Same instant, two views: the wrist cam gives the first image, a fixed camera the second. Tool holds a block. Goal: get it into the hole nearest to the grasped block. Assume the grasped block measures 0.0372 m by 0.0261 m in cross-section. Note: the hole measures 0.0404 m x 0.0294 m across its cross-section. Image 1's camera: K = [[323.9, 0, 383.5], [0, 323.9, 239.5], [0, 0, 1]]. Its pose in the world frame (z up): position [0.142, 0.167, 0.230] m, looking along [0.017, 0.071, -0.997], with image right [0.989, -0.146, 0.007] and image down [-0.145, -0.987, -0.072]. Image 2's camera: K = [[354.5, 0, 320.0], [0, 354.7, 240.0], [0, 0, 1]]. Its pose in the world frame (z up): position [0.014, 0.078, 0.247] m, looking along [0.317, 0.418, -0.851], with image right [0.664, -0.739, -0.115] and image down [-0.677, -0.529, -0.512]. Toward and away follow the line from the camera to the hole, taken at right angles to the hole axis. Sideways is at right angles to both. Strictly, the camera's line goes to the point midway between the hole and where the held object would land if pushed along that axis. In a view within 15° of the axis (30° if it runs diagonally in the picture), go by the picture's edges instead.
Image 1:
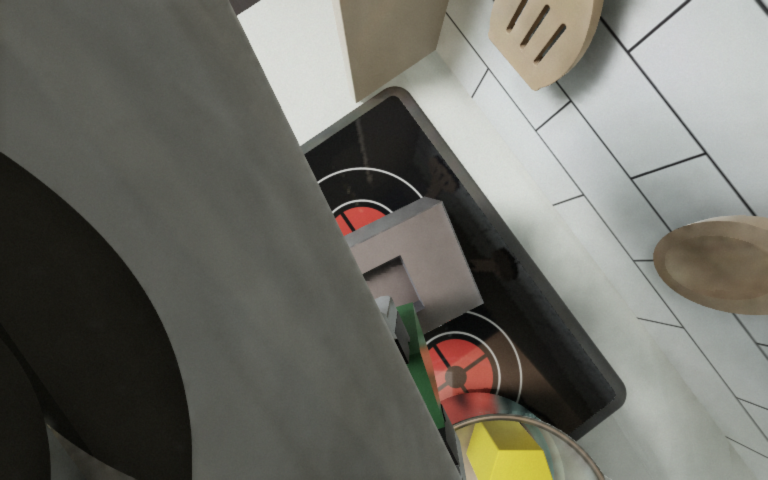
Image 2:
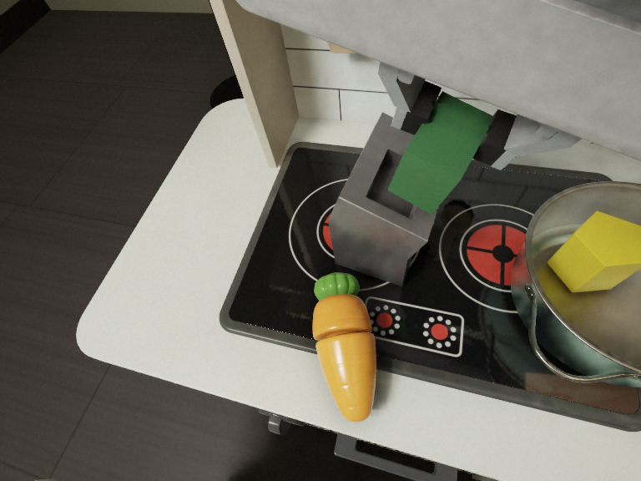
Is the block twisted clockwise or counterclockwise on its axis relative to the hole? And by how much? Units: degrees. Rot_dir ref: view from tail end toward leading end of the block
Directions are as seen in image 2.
6.8° clockwise
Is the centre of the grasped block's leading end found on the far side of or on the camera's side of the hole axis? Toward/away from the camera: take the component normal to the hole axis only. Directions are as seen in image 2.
camera's side
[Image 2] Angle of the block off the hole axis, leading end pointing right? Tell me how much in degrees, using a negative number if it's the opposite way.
3.9
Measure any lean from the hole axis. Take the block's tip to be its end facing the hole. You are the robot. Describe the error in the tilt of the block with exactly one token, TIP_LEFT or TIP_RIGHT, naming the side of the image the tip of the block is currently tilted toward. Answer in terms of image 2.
TIP_RIGHT
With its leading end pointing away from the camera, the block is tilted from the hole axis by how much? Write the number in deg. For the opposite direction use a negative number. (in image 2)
11.0
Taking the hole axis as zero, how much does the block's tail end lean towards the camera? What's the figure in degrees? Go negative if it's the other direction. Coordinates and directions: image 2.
11.0
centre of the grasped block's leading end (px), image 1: (378, 344)
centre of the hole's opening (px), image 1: (374, 302)
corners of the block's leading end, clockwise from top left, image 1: (324, 328), (412, 302), (431, 360), (345, 383)
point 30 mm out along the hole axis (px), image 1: (385, 333)
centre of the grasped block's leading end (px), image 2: (425, 175)
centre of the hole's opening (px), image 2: (399, 182)
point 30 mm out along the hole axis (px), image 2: (421, 150)
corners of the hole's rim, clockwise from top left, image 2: (387, 148), (430, 169), (411, 219), (365, 196)
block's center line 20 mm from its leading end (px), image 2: (437, 155)
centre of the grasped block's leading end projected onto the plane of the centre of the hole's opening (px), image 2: (409, 195)
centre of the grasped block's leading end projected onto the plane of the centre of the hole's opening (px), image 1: (371, 321)
